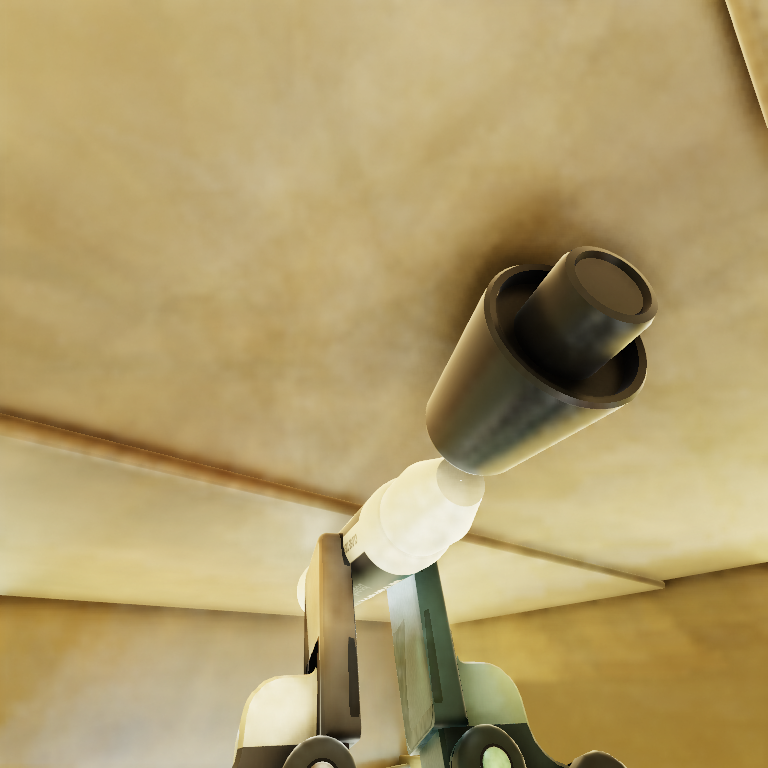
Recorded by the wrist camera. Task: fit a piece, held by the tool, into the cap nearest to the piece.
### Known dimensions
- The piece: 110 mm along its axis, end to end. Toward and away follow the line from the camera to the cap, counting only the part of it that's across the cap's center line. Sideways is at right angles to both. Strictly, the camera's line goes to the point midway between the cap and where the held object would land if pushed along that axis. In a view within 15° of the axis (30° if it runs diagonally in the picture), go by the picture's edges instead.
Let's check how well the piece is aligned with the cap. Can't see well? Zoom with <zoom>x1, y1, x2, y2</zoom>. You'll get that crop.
<zoom>330, 290, 650, 610</zoom>
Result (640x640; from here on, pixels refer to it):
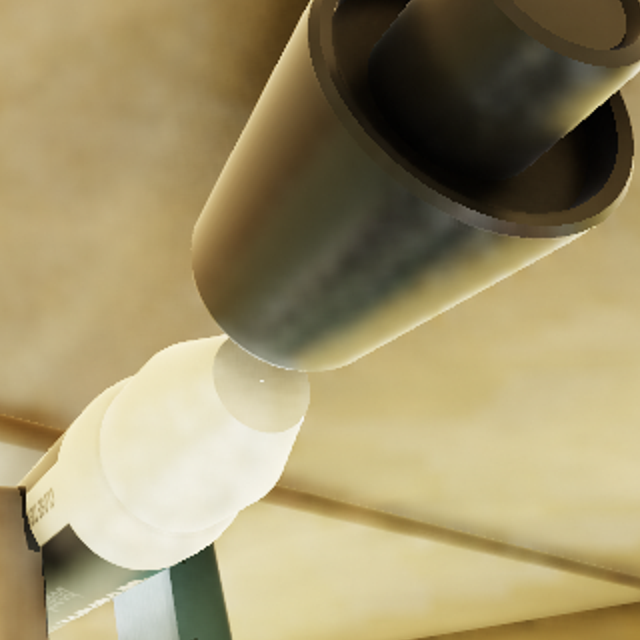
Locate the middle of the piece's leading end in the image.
(261, 380)
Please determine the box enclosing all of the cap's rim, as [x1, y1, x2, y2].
[193, 187, 379, 369]
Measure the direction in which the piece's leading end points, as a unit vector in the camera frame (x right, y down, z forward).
[0.29, -0.52, -0.80]
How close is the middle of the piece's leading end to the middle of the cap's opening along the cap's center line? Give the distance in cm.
0.62 cm
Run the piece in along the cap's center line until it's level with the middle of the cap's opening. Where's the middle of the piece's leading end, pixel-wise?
(297, 349)
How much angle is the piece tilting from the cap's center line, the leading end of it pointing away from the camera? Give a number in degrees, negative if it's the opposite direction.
1
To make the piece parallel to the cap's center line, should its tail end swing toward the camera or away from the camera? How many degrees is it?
1° away
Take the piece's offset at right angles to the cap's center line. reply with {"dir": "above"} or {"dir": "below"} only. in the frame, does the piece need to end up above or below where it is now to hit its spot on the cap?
{"dir": "above"}
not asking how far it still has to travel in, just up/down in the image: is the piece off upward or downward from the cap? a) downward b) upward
a
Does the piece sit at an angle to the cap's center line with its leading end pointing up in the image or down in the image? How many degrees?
1° down
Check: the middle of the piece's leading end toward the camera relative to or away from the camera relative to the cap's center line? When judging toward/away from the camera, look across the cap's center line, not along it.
toward
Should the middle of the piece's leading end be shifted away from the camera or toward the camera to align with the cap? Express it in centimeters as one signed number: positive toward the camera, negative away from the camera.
-0.41
